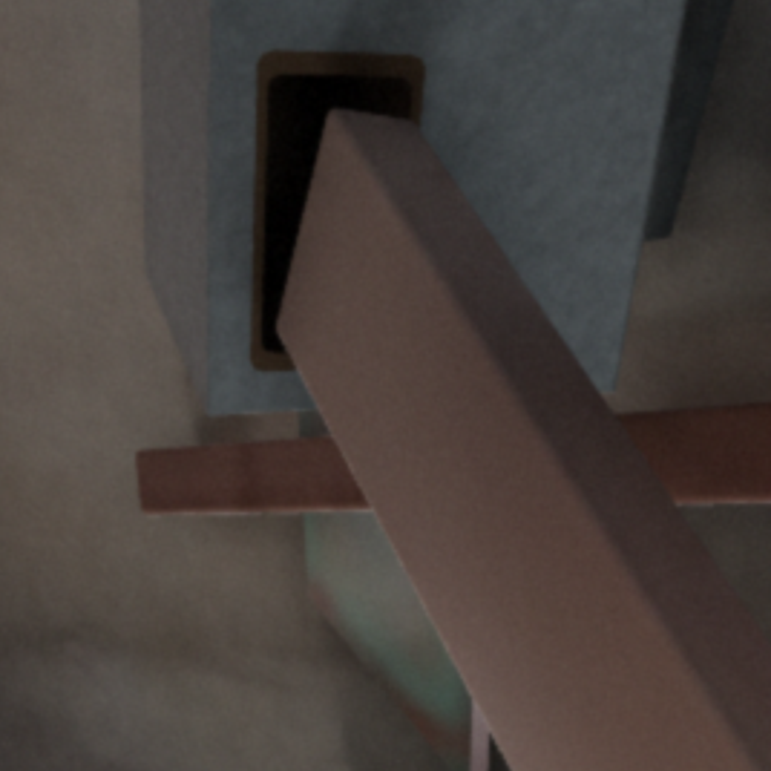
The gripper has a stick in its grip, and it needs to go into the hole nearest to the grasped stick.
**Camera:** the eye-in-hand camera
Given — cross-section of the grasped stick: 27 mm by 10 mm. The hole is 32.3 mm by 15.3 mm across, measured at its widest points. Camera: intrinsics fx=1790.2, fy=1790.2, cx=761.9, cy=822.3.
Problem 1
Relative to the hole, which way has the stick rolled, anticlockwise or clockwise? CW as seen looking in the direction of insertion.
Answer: clockwise
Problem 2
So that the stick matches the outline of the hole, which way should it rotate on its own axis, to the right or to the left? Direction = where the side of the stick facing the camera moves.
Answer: left
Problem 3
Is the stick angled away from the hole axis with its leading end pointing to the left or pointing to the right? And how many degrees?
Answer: 1 degree left
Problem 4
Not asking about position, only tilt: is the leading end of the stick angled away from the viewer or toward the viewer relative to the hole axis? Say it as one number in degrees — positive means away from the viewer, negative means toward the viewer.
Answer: -3
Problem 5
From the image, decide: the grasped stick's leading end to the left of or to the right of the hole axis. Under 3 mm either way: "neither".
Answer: neither
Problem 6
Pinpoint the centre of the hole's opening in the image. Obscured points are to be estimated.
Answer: (334, 220)
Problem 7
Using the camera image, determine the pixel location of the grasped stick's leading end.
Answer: (344, 230)
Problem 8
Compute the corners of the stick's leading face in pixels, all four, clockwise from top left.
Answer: (329, 106), (419, 121), (358, 341), (274, 333)
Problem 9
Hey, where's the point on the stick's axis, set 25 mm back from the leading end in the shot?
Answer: (423, 361)
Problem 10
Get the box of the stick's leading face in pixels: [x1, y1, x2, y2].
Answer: [274, 106, 419, 341]
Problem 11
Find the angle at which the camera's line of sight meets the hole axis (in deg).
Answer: 32
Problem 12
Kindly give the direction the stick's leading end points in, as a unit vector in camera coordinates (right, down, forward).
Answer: [-0.45, -0.71, 0.54]
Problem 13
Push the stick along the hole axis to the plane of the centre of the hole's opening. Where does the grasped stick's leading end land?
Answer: (337, 218)
